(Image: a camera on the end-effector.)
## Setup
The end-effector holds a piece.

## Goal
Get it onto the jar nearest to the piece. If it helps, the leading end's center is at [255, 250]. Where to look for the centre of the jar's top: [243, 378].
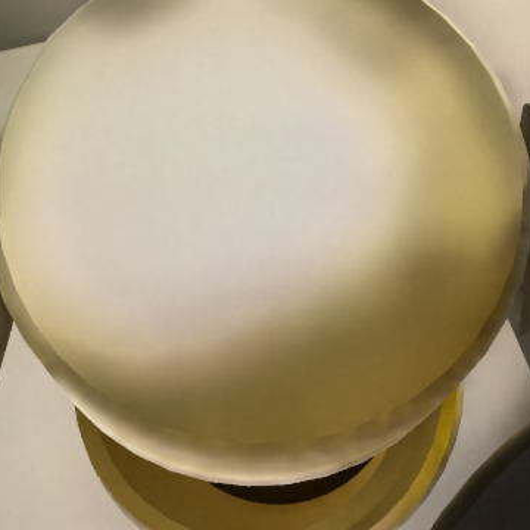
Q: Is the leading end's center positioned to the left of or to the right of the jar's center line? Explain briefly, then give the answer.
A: Leading end at [255, 250], jar at [243, 378]
Gap along the axis ≈ 7.1 mm
Pushed straight on, it lands at [266, 262]
Its miss has a component of 23.2 px right
Scale that way ≈ 13.29 px/mm
Offset = 23.2 / 13.29 = 1.7 mm
Final answer: right
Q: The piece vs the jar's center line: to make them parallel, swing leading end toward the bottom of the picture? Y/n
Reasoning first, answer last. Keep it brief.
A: Leading end at [255, 250]
10 mm back along its center line: [257, 203]
If it were straight, that would be at [235, 229]
The difference has a component of 25.9 px toward the top of the picture
At about 16.63 px/mm, that's 25.9 / 16.63 = 1.6 mm
Its rear end leans asin(1.6 / 10) = 9° that way, so its leading end points toward the bottom of the picture
Final answer: no
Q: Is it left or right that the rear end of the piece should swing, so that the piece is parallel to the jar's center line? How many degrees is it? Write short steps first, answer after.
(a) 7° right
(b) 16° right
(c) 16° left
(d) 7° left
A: Leading end at [255, 250]
10 mm back along its center line: [257, 203]
If it were straight, that would be at [235, 229]
The difference has a component of 22.0 px right
At about 16.7 px/mm, that's 22.0 / 16.7 = 1.3 mm
Its rear end leans asin(1.3 / 10) = 7° that way, so its leading end points left
Final answer: d
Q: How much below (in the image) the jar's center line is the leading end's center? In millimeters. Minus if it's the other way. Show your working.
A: Leading end at [255, 250], jar at [243, 378]
Gap along the axis ≈ 7.1 mm
Pushed straight on, it lands at [266, 262]
Its miss has a component of 116.1 px toward the top of the picture
Scale that way ≈ 13.38 px/mm
Offset = 116.1 / 13.38 = 8.7 mm
Final answer: -8.7
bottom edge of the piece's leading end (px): [256, 487]
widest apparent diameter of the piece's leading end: 464 px
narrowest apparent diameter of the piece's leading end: 443 px
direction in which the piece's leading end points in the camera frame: [0.01, 0.27, 0.96]
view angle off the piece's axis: 16°
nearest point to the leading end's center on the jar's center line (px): [229, 378]
